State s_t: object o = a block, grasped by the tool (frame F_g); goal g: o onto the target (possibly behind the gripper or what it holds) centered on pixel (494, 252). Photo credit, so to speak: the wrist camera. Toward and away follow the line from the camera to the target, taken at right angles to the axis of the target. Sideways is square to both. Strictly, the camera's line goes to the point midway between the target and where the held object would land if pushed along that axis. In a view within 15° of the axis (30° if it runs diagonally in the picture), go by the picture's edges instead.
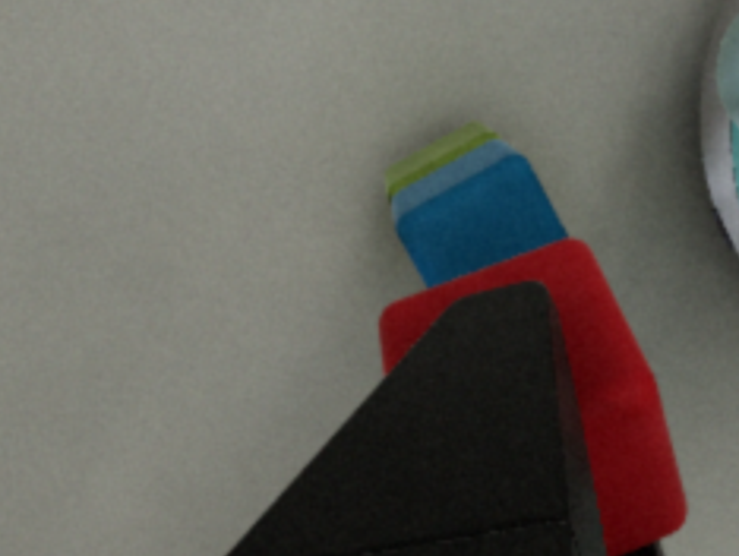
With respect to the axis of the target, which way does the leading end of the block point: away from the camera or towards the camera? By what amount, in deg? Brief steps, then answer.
If it were straight, the block would be seen about 22° from end-on
It's seen about 44° from end-on
Its tail end leans 44 - 22 = 22° away from the camera, so its leading end points towards the camera
=> Towards, 22°
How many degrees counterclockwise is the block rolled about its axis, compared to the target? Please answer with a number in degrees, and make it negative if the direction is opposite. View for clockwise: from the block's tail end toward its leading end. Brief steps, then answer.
Across its leading end, its midline runs from x=406, y=369 to x=599, y=297
Matched to the target, that would run from x=412, y=379 to x=595, y=287
So it's rolled about 8° clockwise
=> -8
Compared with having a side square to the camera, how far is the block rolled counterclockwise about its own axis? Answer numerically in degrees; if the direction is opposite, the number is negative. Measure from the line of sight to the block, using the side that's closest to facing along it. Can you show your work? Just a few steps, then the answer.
Across its leading end, its midline runs from x=406, y=369 to x=599, y=297
Square to the camera, that would run from x=405, y=366 to x=600, y=300
So it's rolled about 3° counterclockwise
=> 3
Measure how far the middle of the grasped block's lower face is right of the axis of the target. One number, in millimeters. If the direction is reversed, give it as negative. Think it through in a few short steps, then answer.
Leading end at x=504, y=333, target at x=494, y=252
Gap along the axis ≈ 38.2 mm
Pushed straight on, it lands at x=466, y=255
Its miss has a component of 26.1 px left
Scale that way ≈ 5.89 px/mm
Offset = 26.1 / 5.89 = 4.4 mm
=> -4.4
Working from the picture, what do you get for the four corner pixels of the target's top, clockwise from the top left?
x=395, y=226, x=523, y=154, x=588, y=277, x=465, y=350
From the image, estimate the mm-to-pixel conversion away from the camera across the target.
5.6
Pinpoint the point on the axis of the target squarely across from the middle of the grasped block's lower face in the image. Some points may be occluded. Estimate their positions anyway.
x=542, y=328
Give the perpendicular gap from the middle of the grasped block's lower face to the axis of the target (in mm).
4.9 mm
